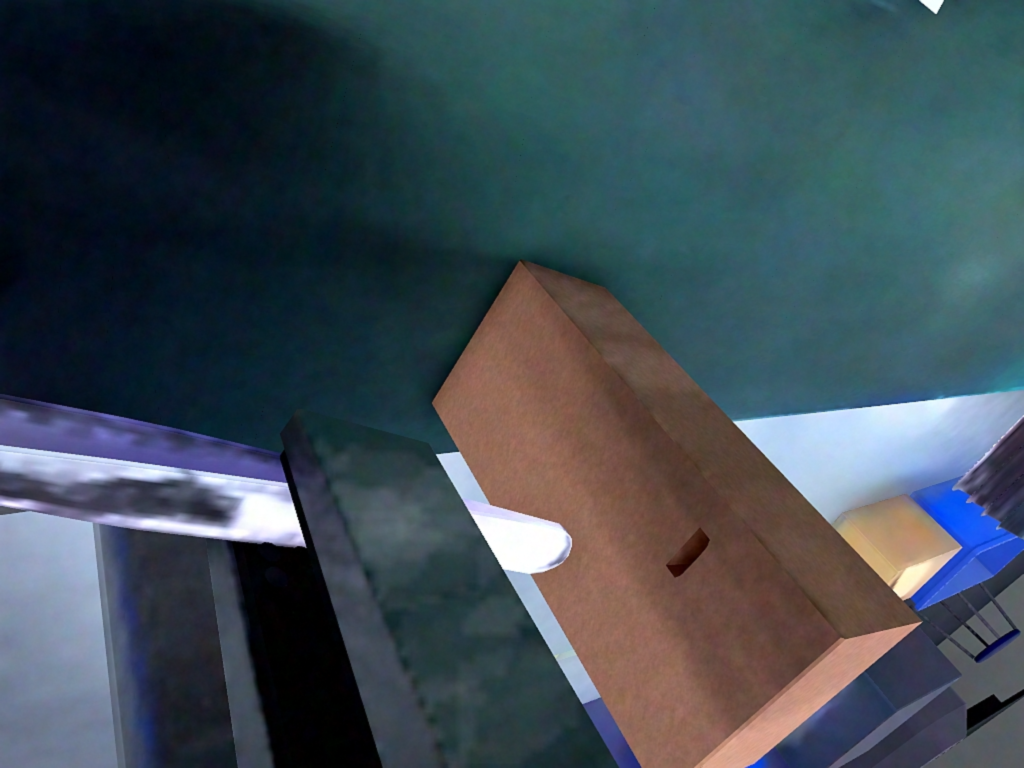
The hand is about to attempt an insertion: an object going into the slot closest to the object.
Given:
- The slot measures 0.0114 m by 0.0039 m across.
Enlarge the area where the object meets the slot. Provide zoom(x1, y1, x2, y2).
zoom(380, 340, 730, 690)
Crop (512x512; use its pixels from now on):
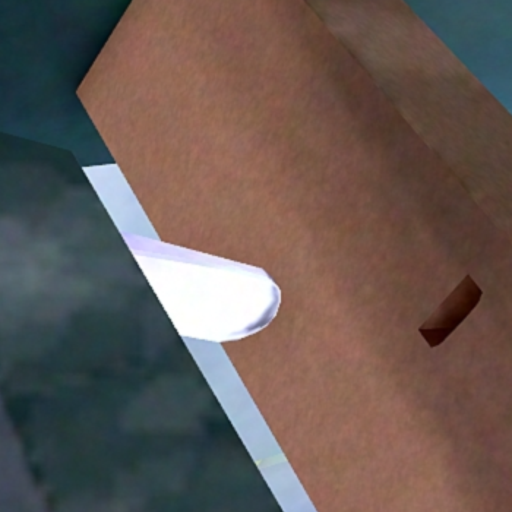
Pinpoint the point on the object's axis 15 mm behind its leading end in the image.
(176, 295)
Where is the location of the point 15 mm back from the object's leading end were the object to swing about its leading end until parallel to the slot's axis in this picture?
(174, 315)
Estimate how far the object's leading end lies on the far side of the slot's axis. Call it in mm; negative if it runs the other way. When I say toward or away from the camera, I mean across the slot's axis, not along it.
6
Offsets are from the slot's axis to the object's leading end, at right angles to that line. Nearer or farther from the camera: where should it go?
nearer
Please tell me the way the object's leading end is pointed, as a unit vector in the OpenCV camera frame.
[0.72, 0.27, 0.64]
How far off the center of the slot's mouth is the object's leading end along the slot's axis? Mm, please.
30 mm
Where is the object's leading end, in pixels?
(267, 312)
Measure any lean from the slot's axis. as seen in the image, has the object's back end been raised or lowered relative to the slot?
it's been raised.
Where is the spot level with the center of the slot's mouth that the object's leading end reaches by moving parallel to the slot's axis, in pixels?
(415, 307)
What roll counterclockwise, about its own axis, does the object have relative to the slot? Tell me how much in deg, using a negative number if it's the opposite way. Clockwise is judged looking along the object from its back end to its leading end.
2
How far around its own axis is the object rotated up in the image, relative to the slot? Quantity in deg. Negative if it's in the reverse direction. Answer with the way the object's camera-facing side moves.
2
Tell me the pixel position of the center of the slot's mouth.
(451, 313)
